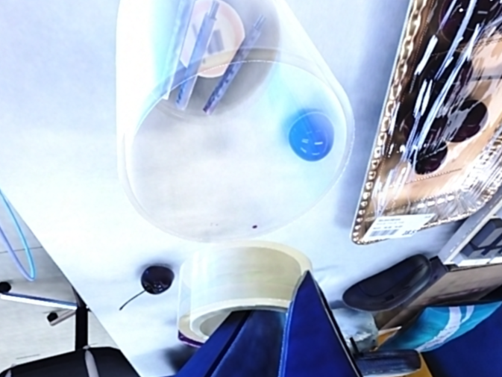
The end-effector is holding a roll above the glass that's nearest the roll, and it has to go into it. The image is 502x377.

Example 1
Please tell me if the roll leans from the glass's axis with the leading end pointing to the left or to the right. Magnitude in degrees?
right, 11°
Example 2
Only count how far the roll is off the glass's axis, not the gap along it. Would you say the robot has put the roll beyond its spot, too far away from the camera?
Yes
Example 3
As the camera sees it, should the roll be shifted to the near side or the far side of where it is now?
the near side
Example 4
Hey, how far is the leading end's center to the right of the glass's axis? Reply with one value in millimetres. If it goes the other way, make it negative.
-8
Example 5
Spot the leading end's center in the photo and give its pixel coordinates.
(247, 275)
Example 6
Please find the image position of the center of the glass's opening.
(243, 175)
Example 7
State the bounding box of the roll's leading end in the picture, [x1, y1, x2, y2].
[179, 239, 312, 300]
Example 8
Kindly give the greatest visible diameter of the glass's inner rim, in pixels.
225 px
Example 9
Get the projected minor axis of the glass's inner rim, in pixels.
172 px
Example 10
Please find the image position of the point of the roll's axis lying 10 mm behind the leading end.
(248, 304)
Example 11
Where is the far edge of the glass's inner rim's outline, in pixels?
(258, 235)
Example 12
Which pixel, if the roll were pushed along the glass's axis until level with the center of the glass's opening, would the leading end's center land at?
(226, 194)
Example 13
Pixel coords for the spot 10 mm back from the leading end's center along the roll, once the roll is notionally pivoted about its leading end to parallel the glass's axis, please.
(254, 303)
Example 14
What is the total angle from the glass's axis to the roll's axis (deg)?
11°
